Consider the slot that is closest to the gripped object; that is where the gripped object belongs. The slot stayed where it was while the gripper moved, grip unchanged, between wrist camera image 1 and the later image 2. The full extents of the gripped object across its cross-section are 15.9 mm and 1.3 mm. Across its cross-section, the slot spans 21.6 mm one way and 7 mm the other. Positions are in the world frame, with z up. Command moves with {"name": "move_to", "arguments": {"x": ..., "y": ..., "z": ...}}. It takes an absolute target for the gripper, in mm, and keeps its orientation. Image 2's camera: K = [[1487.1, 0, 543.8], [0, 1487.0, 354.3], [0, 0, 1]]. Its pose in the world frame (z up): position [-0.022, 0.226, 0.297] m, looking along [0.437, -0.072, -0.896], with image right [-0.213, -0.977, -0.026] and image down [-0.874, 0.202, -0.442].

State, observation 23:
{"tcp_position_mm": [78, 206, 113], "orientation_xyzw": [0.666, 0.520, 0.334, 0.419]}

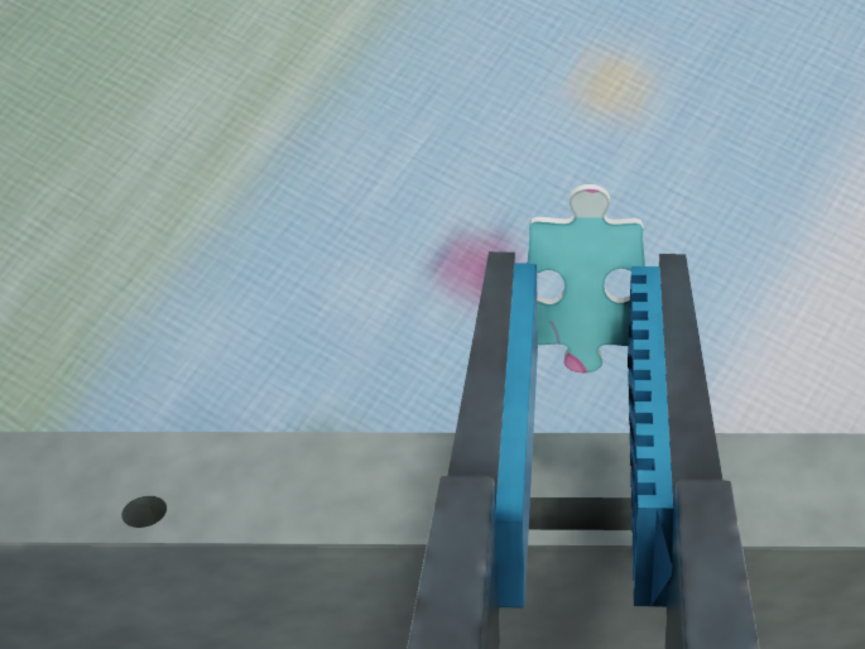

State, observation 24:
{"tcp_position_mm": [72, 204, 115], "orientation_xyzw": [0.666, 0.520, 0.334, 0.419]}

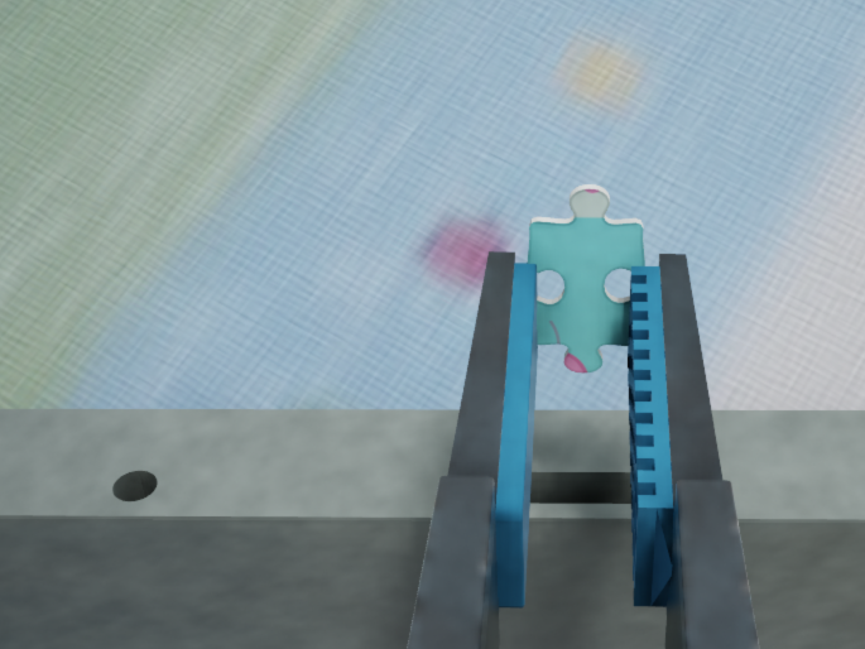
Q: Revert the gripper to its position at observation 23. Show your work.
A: Now at [72, 204, 115]
Move by [6, 2, -2]
x: 72 + 6 = 78
y: 204 + 2 = 206
z: 115 - 2 = 113
Answer: {"name": "move_to", "arguments": {"x": 78, "y": 206, "z": 113}}
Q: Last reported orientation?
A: [0.666, 0.520, 0.334, 0.419]
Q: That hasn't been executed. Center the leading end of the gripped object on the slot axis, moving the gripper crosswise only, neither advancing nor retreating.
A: {"name": "move_to", "arguments": {"x": 77, "y": 204, "z": 113}}
